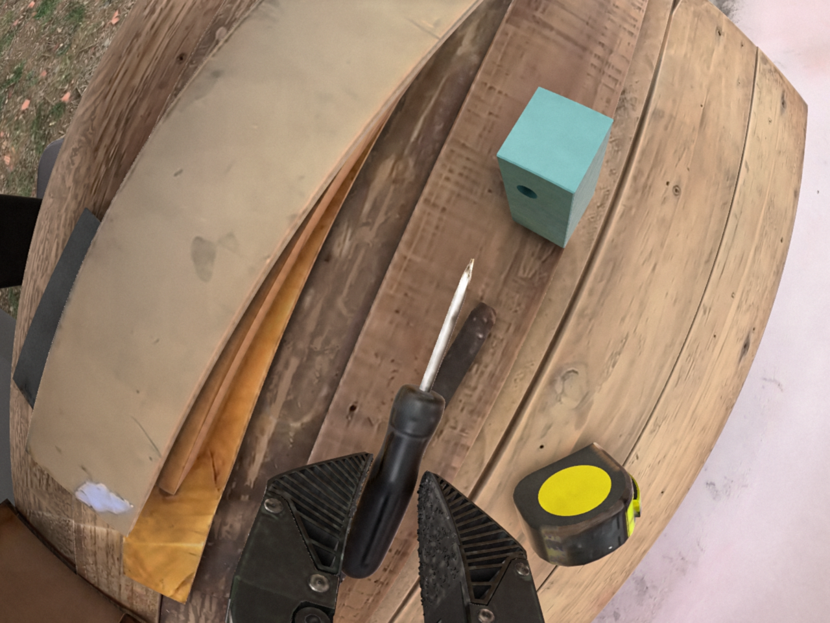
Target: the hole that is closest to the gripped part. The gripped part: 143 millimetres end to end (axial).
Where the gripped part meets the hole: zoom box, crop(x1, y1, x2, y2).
crop(310, 100, 570, 360)
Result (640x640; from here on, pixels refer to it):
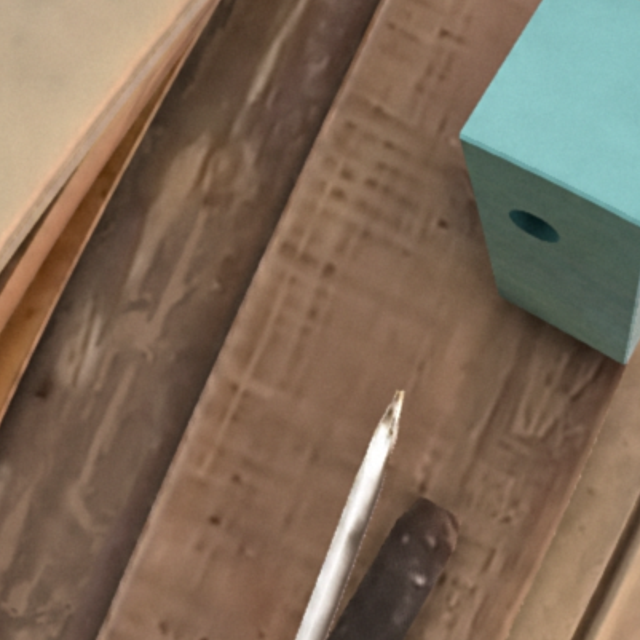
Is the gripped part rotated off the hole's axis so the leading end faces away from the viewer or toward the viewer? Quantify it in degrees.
Away, 3°
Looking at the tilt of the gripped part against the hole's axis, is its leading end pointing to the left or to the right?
Left
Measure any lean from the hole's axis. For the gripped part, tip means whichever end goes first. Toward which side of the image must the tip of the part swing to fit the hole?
Right
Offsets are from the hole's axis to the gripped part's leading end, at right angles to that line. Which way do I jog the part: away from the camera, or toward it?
away
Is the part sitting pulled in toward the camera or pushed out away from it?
Pulled in toward the camera, 2.1 mm.
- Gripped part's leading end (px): (401, 390)
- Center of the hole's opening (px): (534, 226)
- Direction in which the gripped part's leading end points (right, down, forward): [0.35, -0.94, -0.01]
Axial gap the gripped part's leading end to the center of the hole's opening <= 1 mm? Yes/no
No
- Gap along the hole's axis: 34.0 mm
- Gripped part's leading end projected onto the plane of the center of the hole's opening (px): (511, 207)
